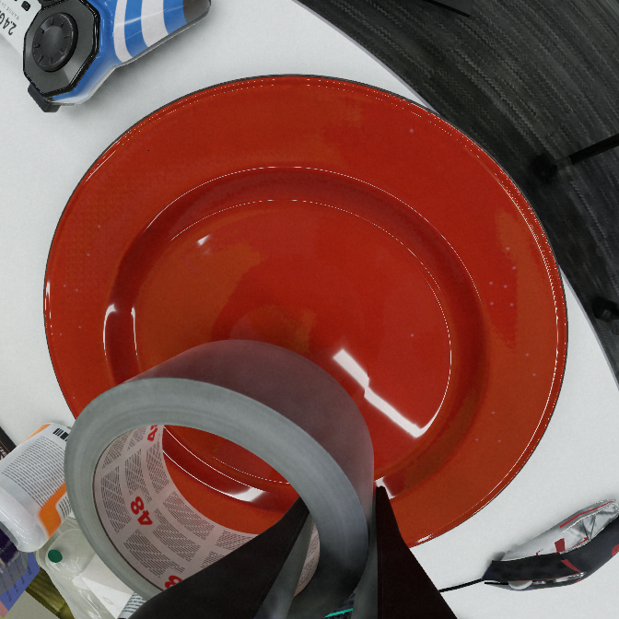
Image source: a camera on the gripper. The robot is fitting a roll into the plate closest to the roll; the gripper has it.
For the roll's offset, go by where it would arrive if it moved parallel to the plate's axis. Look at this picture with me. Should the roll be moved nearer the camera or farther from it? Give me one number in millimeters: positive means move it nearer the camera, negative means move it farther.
+16.0 mm
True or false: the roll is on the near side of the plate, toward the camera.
False
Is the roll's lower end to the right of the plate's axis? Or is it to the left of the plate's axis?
left
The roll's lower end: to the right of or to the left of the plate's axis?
left
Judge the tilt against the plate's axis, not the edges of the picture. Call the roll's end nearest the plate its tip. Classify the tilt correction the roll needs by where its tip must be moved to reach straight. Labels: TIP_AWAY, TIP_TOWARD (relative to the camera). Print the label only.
TIP_TOWARD
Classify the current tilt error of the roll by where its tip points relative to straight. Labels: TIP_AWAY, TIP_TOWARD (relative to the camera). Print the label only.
TIP_AWAY
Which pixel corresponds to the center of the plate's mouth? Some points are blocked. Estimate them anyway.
(275, 400)
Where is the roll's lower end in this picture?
(244, 463)
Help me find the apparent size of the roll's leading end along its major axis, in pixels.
246
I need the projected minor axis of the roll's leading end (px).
206
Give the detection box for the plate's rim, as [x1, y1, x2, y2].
[46, 79, 561, 560]
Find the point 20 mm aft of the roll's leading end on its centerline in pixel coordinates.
(226, 489)
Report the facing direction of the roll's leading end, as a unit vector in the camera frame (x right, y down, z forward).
[0.36, -0.11, 0.92]
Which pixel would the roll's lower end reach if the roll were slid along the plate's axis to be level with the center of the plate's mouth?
(260, 424)
